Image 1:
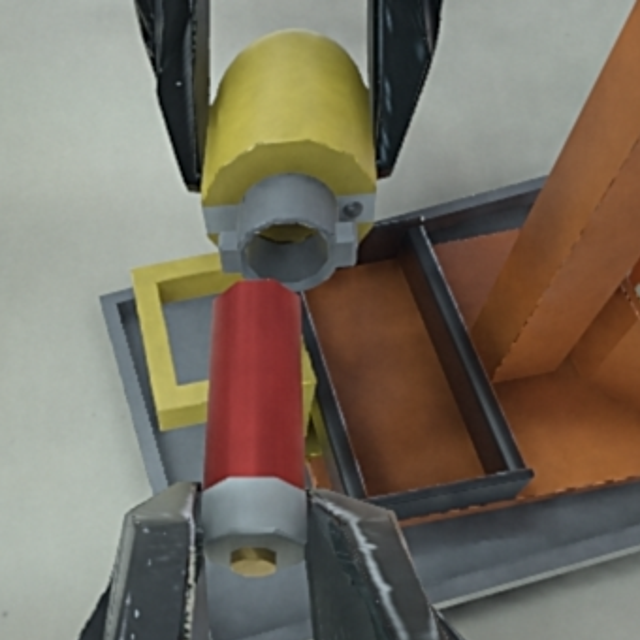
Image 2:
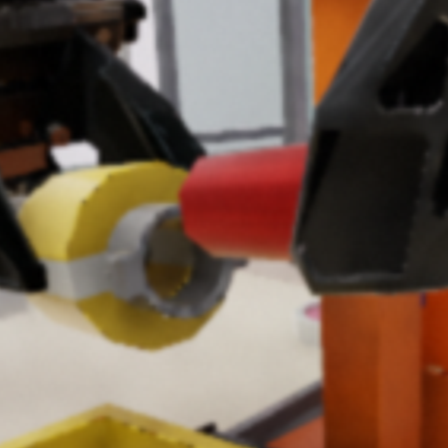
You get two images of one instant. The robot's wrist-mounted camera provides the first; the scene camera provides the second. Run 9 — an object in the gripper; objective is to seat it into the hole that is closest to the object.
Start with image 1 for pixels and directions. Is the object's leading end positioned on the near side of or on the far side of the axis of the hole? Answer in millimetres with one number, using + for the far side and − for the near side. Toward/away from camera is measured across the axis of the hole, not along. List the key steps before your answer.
Image 1: leading end at (256, 307), hole at (287, 258)
Image 2: leading end at (220, 204), hole at (187, 261)
Let g be the gap along the axis, d the offset away from image 1's camera, and s the offset to the right in image 1
s ≈ -5.1 mm
In image 1 it looks 7.7 mm out along the axis: 0.7 g + 0.71 d + 0.02 s = 7.7
In image 2 it looks -8.6 mm across the axis (down is positive): 0.96 d - 0.27 s = -8.6
Solving: g = 21.7 mm, d = -10.4 mm
So: -10.4
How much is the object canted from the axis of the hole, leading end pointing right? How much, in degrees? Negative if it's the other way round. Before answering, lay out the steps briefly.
Leading end at (256, 307)
30 mm back along its center line: (254, 464)
If it were straight, that would be at (250, 465)
The difference has a component of 4.0 px right
At about 6.97 px/mm, that's 4.0 / 6.97 = 0.6 mm
Its rear end leans asin(0.6 / 30) = 1° that way, so its leading end points left
So: -1
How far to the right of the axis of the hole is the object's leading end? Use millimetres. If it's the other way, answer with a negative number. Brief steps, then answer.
Leading end at (256, 307), hole at (287, 258)
Gap along the axis ≈ 21.5 mm
Pushed straight in, it lands at (260, 216)
Its miss has a component of 27.8 px left
Scale that way ≈ 5.42 px/mm
Offset = 27.8 / 5.42 = 5.1 mm
So: -5.1
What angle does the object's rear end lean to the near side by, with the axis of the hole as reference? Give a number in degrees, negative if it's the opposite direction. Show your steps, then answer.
Leading end at (256, 307)
30 mm back along its center line: (254, 464)
If it were straight, that would be at (250, 465)
The difference has a component of 1.3 px to the near side
At about 3.35 px/mm, that's 1.3 / 3.35 = 0.4 mm
Its rear end leans asin(0.4 / 30) = 1° that way, so its leading end points to the far side
So: +1
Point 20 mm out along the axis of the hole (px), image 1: (286, 340)
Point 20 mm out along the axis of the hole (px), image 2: (251, 268)
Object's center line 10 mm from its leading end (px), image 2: (259, 203)
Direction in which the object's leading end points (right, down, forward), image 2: [-0.55, -0.11, 0.83]
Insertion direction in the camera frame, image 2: [-0.53, -0.12, 0.84]
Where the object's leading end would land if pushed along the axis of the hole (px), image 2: (152, 205)
